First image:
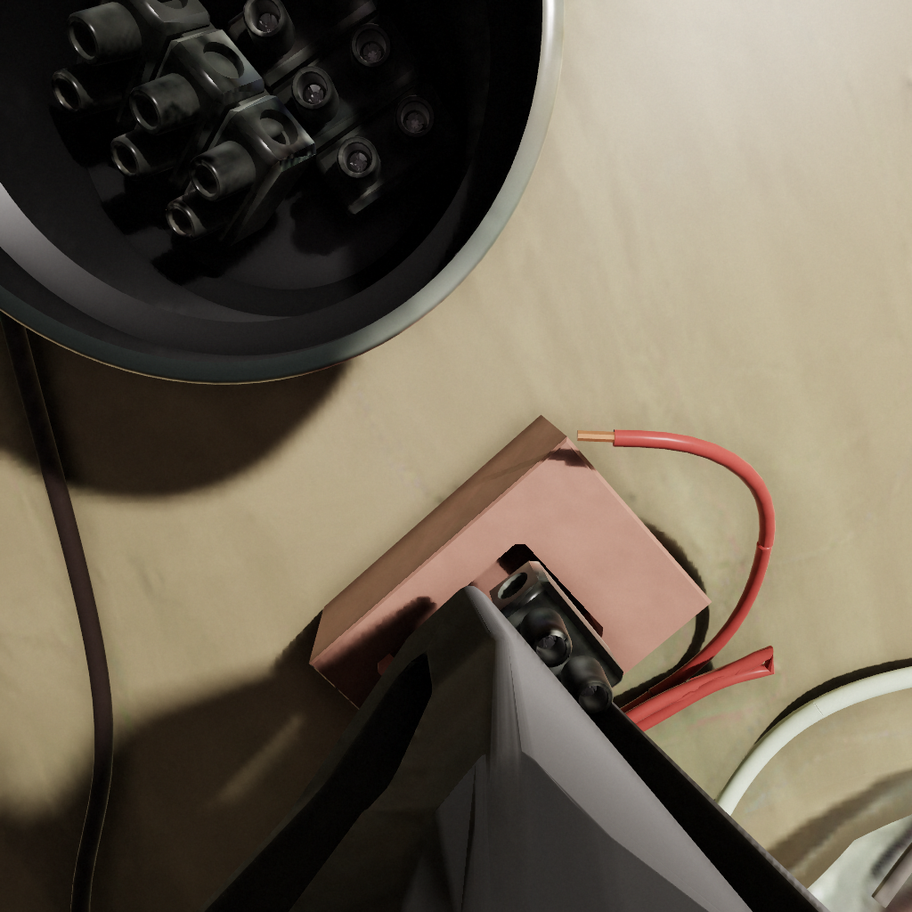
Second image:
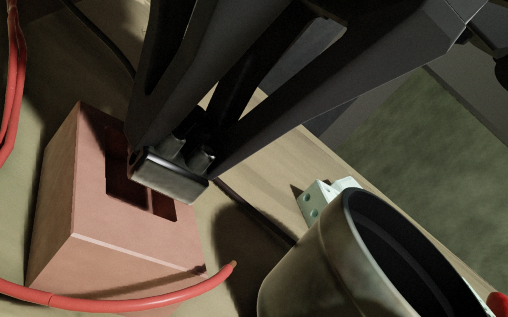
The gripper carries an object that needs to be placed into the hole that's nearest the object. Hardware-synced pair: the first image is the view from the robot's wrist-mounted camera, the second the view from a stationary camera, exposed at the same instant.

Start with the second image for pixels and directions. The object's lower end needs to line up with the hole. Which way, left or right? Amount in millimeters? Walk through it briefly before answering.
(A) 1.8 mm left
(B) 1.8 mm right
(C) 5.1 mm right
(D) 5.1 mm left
Leading end at [157, 160], hole at [139, 172]
Gap along the axis ≈ 6.9 mm
Pushed straight in, it lands at [144, 175]
Its miss has a component of 5.9 px right
Scale that way ≈ 3.35 px/mm
Offset = 5.9 / 3.35 = 1.8 mm
So: A
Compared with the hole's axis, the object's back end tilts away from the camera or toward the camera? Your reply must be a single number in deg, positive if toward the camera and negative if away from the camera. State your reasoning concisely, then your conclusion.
If it were straight, the object would be seen about 61° from end-on
It's seen about 60° from end-on
Its back end leans 61 - 60 = 1° toward the camera, so its leading end points away from the camera
So: 1
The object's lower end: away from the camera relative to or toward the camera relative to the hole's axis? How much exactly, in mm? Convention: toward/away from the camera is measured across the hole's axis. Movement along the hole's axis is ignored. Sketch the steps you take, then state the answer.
The second image: leading end at [157, 160], hole at [139, 172]
The first image: leading end at [494, 660], hole at [491, 649]
Let g be the gap along the axis, d the offset away from the second image's camera, and s the offset to the right in the second image
s ≈ 1.7 mm
In the second image it looks 5.8 mm out along the axis: 0.86 g + 0.52 d = 5.8
In the first image it looks 0.2 mm across the axis (right is positive): -1.0 d - 0.02 s = 0.2
Solving: g = 6.9 mm, d = -0.2 mm
So: toward, 0.2 mm
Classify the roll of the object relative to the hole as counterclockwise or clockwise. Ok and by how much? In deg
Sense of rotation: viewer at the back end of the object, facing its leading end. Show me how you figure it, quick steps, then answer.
Across its leading end, its midline runs from [125, 144] to [186, 174]
Matched to the hole, that would run from [125, 146] to [186, 173]
So it's rolled about 4° clockwise
So: clockwise, 4°
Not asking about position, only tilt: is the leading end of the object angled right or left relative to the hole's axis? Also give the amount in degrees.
0°
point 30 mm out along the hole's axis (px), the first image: [518, 762]
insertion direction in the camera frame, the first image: [-0.07, -0.21, 0.97]
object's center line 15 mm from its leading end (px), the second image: [186, 124]
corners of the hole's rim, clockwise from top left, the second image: [104, 124], [165, 153], [177, 223], [105, 196]
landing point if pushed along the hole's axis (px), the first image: [489, 640]
